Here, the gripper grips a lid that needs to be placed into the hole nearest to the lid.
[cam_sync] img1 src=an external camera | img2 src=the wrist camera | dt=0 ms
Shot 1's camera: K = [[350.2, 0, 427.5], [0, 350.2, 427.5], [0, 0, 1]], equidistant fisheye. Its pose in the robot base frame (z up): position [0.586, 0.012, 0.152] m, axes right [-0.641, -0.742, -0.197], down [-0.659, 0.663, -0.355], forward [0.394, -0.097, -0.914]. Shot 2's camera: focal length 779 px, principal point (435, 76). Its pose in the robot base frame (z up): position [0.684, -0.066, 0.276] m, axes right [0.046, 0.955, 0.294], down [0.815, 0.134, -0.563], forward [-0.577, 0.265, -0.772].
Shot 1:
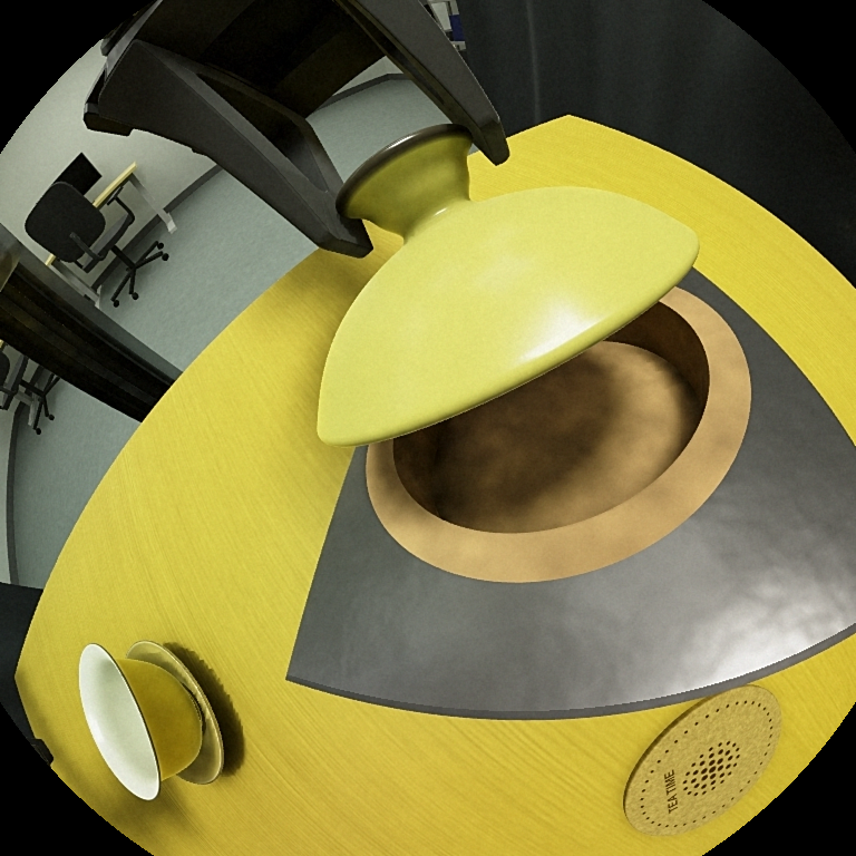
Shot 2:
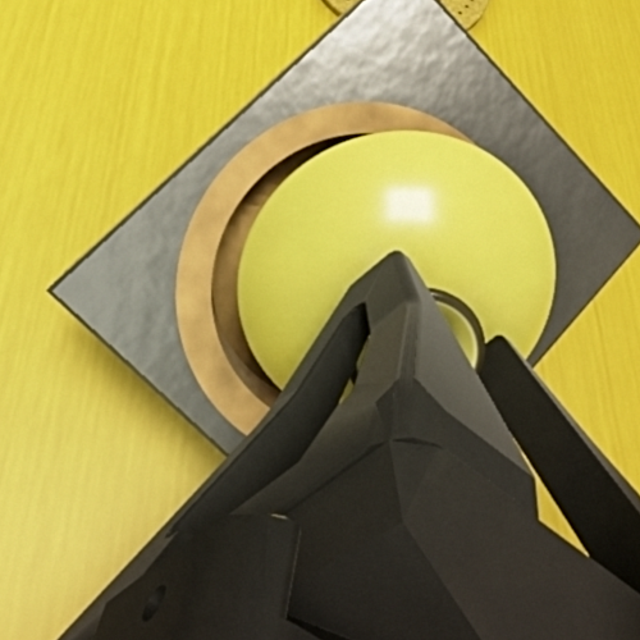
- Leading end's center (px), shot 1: (496, 315)
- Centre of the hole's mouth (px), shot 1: (535, 375)
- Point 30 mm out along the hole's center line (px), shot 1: (478, 259)
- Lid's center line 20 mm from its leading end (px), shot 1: (439, 223)
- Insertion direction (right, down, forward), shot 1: [0.51, 0.65, 0.57]
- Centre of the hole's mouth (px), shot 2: (364, 280)
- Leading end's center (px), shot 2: (400, 282)
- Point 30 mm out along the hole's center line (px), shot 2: (388, 307)
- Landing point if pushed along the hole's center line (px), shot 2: (382, 267)
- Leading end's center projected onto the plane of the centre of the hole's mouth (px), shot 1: (533, 393)
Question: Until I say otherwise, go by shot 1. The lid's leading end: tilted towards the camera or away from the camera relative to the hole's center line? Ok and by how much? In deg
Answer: 15° towards
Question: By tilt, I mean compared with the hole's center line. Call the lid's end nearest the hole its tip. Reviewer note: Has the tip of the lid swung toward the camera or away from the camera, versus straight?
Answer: The tip has swung 15° toward the camera.
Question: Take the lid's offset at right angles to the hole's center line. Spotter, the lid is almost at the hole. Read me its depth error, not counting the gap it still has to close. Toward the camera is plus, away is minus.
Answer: +6 mm
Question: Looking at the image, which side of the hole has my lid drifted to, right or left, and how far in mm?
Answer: Left, 2 mm
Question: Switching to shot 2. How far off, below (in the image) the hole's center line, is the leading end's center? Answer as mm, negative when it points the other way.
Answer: -3
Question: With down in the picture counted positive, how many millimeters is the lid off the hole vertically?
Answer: -3 mm
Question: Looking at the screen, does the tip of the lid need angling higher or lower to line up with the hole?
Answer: Lower
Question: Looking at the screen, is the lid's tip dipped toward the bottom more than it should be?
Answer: No
